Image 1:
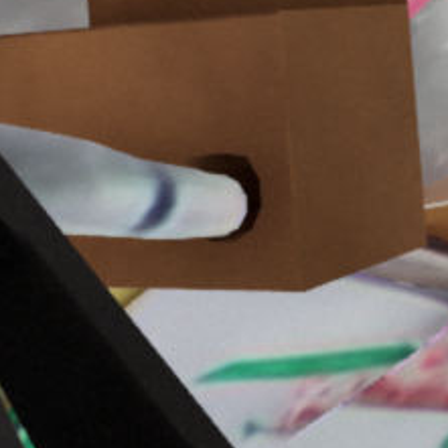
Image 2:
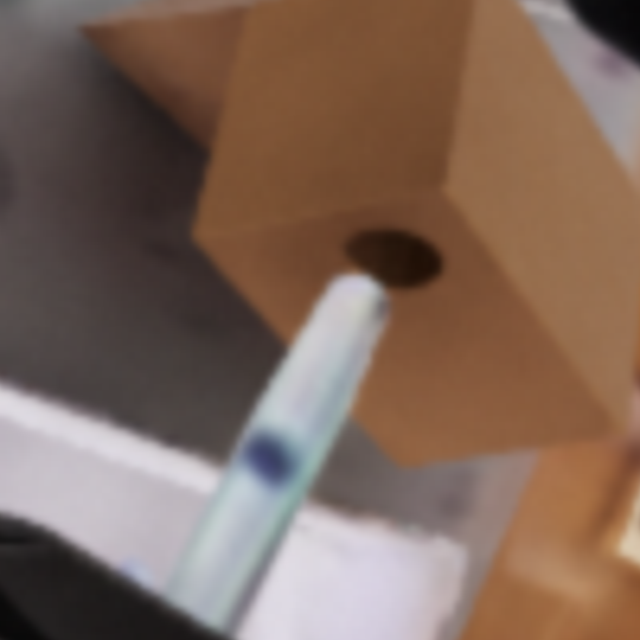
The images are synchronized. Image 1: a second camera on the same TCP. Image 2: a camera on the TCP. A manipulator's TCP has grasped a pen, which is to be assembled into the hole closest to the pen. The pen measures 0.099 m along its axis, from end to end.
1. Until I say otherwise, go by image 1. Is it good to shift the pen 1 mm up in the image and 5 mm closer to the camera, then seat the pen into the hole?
No. That move goes the wrong way. Swing the pen's back end 8 degrees down in the image and 11 degrees farther from the camera, pivoting on its leading end. Move the pen 1 mm up in the image and 5 mm farther from the camera. Then slide it straight in.
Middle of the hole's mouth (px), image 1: (218, 193)
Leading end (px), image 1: (223, 205)
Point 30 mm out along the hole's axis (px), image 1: (65, 230)
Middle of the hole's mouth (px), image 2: (391, 259)
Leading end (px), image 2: (365, 288)
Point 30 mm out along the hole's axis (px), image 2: (349, 497)
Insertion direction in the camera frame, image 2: [0.16, -0.78, 0.60]
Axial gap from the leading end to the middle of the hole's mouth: 7 mm
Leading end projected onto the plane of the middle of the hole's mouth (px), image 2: (375, 232)
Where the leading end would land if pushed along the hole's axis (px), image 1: (256, 197)
